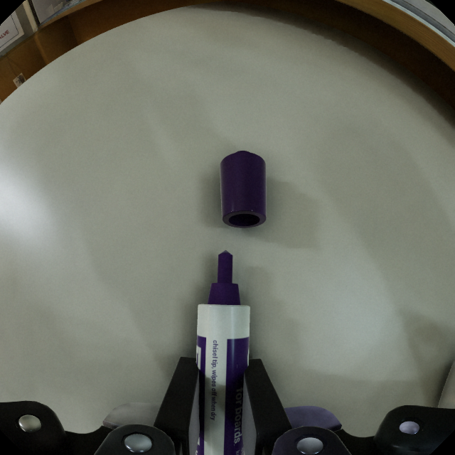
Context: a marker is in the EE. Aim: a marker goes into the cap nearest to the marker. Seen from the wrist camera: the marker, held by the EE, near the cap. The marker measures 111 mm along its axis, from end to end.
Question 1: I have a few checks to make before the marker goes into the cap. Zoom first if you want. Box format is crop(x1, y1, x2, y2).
crop(140, 170, 300, 330)
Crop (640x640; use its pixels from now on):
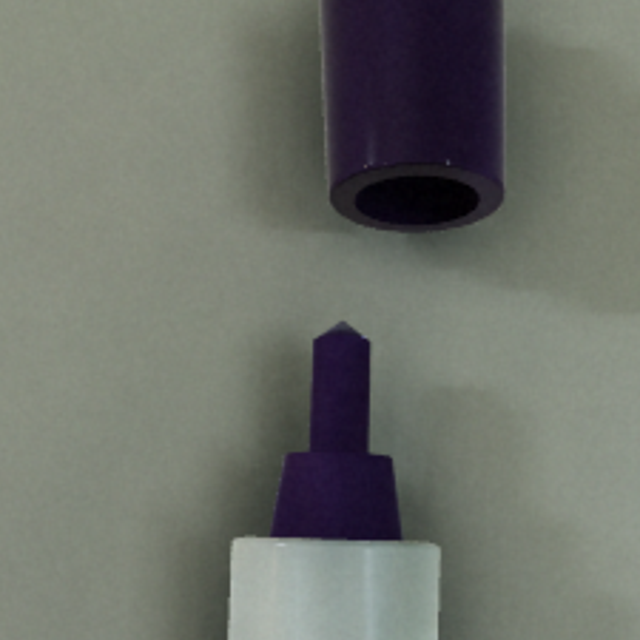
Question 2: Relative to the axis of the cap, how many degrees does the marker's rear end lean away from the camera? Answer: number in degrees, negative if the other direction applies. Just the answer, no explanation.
-1
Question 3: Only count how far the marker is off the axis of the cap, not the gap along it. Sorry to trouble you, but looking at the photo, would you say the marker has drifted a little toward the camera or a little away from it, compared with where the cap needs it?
away
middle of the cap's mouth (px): (417, 202)
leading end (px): (342, 320)
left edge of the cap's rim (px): (353, 202)
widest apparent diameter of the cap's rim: 126 px
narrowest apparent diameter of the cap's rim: 50 px
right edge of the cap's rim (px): (480, 202)
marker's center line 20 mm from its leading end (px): (335, 553)
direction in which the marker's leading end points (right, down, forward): [0.03, -0.92, 0.38]
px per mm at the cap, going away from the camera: 4.5
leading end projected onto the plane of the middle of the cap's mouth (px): (344, 208)
